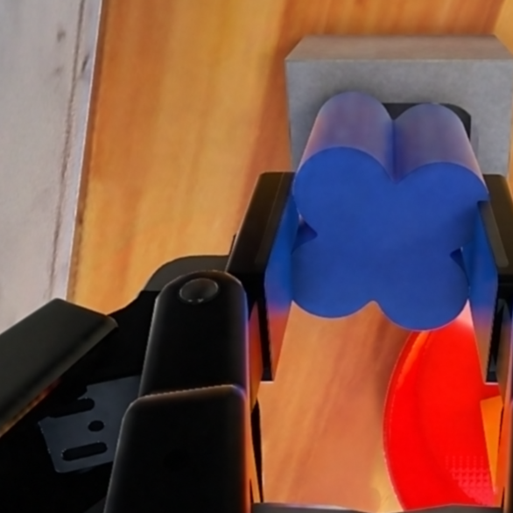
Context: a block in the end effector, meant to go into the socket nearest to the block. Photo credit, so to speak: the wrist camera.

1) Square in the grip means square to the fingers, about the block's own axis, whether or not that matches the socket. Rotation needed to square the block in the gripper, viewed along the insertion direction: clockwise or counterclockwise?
Counterclockwise
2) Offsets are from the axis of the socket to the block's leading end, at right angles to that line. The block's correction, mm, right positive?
4.7 mm
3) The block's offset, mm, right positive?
-4.7 mm
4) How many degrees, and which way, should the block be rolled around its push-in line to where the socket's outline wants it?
9.1° counterclockwise.
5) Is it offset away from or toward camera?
Toward
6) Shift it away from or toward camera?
Away
